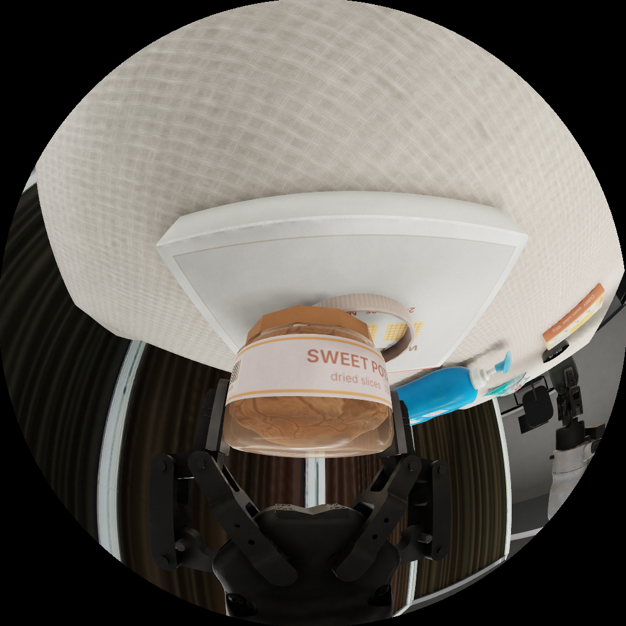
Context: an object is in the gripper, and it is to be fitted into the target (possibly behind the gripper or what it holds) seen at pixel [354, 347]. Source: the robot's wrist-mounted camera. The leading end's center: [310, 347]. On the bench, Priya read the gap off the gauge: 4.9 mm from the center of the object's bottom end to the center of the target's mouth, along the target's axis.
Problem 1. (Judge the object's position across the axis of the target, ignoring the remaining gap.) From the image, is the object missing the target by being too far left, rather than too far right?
Yes
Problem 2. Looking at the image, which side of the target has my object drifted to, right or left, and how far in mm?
Left, 28.0 mm
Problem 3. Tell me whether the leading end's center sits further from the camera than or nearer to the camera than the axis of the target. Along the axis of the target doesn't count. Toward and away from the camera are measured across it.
nearer
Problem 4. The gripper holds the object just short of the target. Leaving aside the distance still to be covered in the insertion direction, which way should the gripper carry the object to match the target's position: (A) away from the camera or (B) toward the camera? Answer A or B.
A
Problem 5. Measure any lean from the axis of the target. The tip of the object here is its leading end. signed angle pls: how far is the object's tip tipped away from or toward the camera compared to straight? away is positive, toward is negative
+2°
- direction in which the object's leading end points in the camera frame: [0.01, -0.76, 0.65]
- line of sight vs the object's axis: 59 degrees
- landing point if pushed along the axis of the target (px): [310, 340]
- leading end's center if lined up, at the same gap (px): [355, 354]
